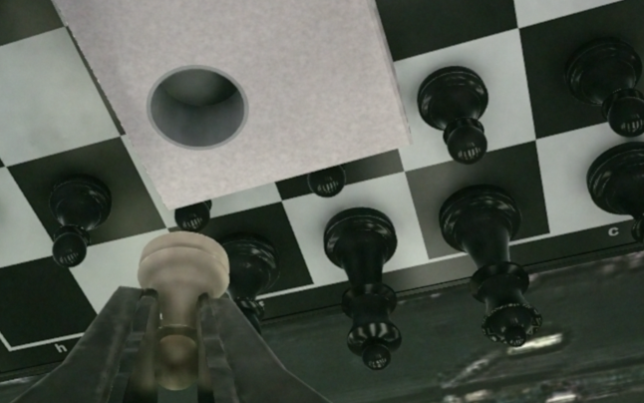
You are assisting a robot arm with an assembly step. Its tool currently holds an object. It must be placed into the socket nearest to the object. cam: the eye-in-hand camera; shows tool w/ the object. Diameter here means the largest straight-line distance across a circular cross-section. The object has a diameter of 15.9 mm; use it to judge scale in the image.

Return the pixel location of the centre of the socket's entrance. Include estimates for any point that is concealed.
[197, 109]

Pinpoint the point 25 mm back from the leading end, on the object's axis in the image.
[174, 386]

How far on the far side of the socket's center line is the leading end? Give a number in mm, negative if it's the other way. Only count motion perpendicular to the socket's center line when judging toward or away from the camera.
9.9

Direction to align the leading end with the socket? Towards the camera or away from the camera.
Towards

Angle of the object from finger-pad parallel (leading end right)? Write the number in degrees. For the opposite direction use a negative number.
3

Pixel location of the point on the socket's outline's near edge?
[200, 68]

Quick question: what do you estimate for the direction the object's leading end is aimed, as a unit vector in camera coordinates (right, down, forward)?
[0.05, -0.74, 0.67]

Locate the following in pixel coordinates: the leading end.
[184, 257]

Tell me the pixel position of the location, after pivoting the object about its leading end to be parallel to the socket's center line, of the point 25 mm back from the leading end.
[174, 371]

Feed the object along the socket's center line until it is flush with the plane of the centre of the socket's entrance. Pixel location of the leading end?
[194, 149]

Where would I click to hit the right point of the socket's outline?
[244, 113]

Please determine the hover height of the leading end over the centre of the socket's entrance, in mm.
31.9 mm

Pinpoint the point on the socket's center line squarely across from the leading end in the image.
[188, 215]

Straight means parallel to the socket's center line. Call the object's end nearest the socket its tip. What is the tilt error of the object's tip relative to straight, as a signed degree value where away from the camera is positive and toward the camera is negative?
-10°

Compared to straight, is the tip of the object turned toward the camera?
Yes

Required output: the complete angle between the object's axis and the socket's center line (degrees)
10 degrees
